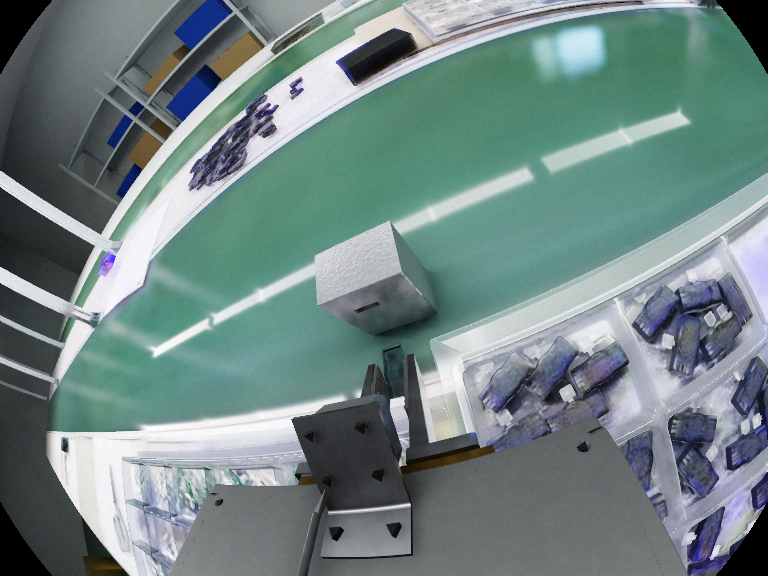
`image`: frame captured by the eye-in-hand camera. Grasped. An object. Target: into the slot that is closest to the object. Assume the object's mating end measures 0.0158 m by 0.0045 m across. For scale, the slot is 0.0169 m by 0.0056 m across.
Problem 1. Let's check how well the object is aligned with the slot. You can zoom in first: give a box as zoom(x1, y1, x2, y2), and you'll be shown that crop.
zoom(310, 270, 440, 400)
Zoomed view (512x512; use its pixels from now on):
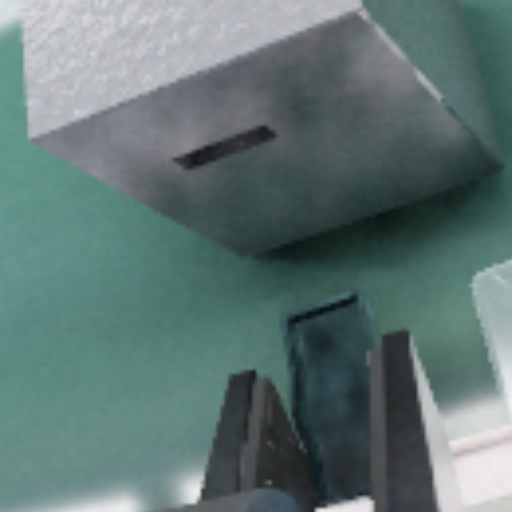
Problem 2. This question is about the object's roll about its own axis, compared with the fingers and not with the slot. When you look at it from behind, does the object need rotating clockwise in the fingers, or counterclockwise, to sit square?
clockwise
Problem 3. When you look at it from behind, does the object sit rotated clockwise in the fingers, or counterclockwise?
counterclockwise
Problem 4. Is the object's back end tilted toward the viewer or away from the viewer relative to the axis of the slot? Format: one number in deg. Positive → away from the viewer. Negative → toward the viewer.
-1.0
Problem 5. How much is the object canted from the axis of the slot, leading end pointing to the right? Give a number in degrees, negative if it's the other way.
-0.6
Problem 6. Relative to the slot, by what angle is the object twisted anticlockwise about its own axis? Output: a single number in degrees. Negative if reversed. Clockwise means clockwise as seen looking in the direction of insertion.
2.1
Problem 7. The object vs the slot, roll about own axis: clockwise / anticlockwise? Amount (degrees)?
Anticlockwise, 2.1°
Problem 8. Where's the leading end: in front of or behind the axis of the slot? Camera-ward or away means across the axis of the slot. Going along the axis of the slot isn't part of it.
Behind
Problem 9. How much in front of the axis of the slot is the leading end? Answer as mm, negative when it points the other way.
-17.8
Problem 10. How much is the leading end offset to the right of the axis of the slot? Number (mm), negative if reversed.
11.6
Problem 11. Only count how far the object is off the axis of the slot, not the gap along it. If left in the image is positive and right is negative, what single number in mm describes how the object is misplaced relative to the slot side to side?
-11.6 mm
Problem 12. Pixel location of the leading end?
(325, 303)
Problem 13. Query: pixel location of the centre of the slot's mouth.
(224, 148)
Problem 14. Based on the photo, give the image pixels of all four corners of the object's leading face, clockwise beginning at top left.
(278, 314), (360, 286), (372, 292), (291, 320)
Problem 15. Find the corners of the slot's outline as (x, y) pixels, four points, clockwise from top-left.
(170, 159), (264, 124), (280, 136), (187, 170)
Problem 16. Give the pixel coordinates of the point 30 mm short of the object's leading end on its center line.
(360, 480)
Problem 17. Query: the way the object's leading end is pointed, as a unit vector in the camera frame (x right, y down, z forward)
[-0.17, -0.85, 0.50]
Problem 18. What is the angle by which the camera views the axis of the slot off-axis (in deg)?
64.0°
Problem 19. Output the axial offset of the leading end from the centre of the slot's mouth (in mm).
22.4 mm
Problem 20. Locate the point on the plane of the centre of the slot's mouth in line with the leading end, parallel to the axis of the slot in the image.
(302, 181)
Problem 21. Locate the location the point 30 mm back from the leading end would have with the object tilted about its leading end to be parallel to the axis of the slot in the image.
(358, 481)
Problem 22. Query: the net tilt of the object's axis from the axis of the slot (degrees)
1.2°
